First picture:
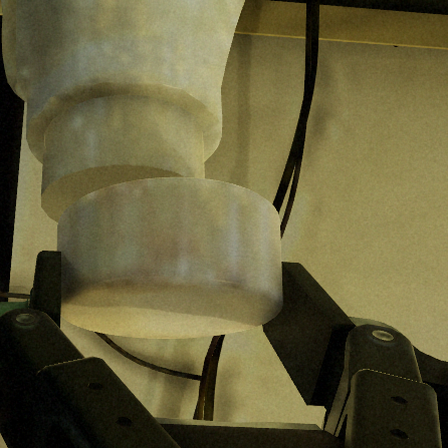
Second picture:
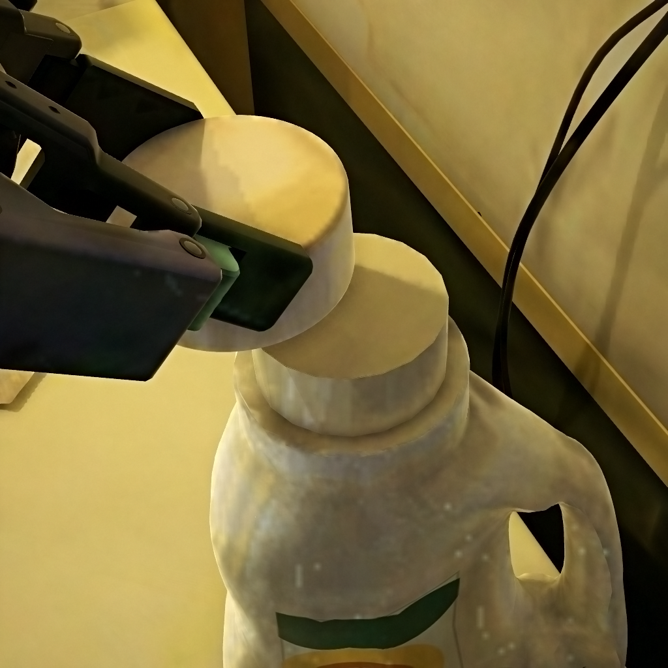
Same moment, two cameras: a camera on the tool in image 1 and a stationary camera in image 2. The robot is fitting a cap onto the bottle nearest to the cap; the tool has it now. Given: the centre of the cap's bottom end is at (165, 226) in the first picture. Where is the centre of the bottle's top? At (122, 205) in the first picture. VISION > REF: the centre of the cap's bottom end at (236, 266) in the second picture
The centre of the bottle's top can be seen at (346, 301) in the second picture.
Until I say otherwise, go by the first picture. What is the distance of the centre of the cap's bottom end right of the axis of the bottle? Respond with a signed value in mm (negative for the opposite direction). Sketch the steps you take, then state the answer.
Leading end at (165, 226), bottle at (122, 205)
Gap along the axis ≈ 18.7 mm
Pushed straight on, it lands at (164, 168)
Its miss has a component of 42.0 px right
Scale that way ≈ 3.17 px/mm
Offset = 42.0 / 3.17 = 13.2 mm
=> 13.2
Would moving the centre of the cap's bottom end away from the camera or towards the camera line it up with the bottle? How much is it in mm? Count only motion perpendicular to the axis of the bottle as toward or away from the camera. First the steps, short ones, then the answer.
The first picture: leading end at (165, 226), bottle at (122, 205)
The second picture: leading end at (236, 266), bottle at (346, 301)
Let g be the gap along the axis, d the offset away from the first picture's camera, and s the offset to the right in the first picture
s ≈ 13.2 mm
In the first picture it looks 5.9 mm out along the axis: 0.9 g + 0.43 d - 0.02 s = 5.9
In the second picture it looks -28.0 mm across the axis (right is positive): 0.83 d - 0.56 s = -28.0
Solving: g = 18.7 mm, d = -24.8 mm
=> Away, 24.8 mm
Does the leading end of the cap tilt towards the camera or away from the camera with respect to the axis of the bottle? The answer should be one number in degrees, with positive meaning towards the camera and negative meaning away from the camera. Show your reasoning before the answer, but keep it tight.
Leading end at (165, 226)
20 mm back along its center line: (165, 292)
If it were straight, that would be at (166, 292)
The difference has a component of 0.0 px away from the camera
At about 1.07 px/mm, that's 0.0 / 1.07 = 0.0 mm
Its back end leans asin(0.0 / 20) = 0° that way
=> 0
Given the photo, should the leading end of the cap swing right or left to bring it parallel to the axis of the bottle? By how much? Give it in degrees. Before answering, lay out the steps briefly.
Leading end at (165, 226)
20 mm back along its center line: (165, 292)
If it were straight, that would be at (166, 292)
The difference has a component of 0.4 px left
At about 3.66 px/mm, that's 0.4 / 3.66 = 0.1 mm
Its back end leans asin(0.1 / 20) = 0° that way
=> 0 degrees
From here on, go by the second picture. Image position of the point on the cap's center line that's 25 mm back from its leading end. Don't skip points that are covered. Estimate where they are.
(225, 193)
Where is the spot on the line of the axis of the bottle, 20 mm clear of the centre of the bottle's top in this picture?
(342, 247)
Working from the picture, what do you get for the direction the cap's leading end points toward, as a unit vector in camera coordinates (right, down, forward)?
[0.05, 0.67, 0.74]
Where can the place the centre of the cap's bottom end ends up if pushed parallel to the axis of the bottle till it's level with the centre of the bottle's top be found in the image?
(243, 315)
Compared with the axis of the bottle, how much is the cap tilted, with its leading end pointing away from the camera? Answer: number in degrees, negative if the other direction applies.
0
